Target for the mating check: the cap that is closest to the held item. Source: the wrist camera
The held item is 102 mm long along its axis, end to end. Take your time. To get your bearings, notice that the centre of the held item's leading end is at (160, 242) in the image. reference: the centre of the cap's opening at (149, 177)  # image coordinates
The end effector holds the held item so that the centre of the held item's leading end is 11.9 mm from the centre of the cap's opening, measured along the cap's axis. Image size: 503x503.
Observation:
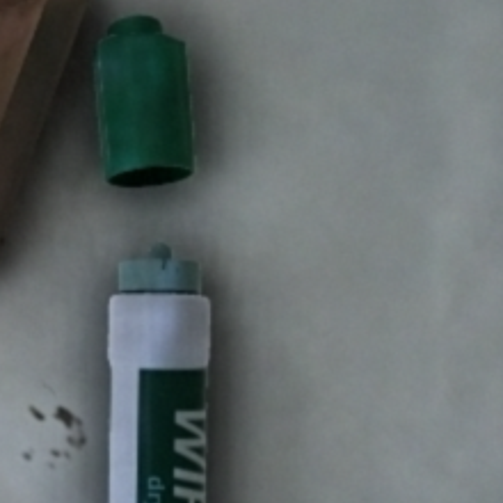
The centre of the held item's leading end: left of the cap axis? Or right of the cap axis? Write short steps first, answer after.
Leading end at (160, 242), cap at (149, 177)
Gap along the axis ≈ 11.9 mm
Pushed straight in, it lands at (154, 174)
Its miss has a component of 4.6 px right
Scale that way ≈ 5.7 px/mm
Offset = 4.6 / 5.7 = 0.8 mm
=> right
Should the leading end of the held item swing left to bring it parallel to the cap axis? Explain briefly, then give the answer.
Leading end at (160, 242)
30 mm back along its center line: (158, 416)
If it were straight, that would be at (178, 415)
The difference has a component of 20.7 px left
At about 5.84 px/mm, that's 20.7 / 5.84 = 3.5 mm
Its rear end leans asin(3.5 / 30) = 7° that way, so its leading end points right
=> yes
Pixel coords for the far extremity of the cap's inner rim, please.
(150, 186)
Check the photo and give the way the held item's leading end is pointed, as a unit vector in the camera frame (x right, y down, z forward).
[0.02, -1.00, 0.05]
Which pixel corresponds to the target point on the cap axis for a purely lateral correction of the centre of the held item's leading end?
(156, 243)
